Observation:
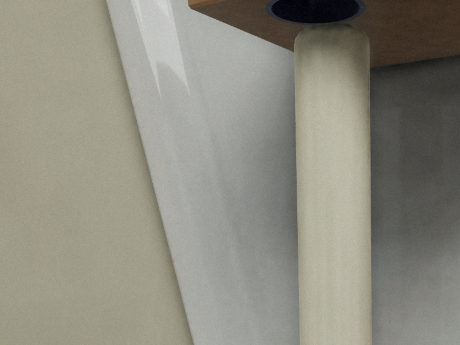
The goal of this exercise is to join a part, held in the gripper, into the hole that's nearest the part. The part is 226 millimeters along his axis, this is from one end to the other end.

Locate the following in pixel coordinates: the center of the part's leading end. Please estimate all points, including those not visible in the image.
[331, 30]
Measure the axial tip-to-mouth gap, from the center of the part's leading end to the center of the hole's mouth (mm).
2.7 mm
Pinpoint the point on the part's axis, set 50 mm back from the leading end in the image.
[335, 292]
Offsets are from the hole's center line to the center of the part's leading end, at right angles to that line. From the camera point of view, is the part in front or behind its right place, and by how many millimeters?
Behind, 3.4 mm
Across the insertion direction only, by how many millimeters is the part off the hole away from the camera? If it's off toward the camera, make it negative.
+3.4 mm
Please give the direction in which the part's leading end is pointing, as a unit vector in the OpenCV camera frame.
[-0.01, -1.00, -0.09]
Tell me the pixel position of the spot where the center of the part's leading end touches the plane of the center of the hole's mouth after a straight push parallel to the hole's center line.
[331, 15]
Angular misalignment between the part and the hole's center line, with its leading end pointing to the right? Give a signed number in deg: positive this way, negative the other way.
0.4
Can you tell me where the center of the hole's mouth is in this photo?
[315, 9]
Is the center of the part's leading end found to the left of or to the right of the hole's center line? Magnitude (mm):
Right, 2.9 mm
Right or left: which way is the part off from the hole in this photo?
It's off to the right.
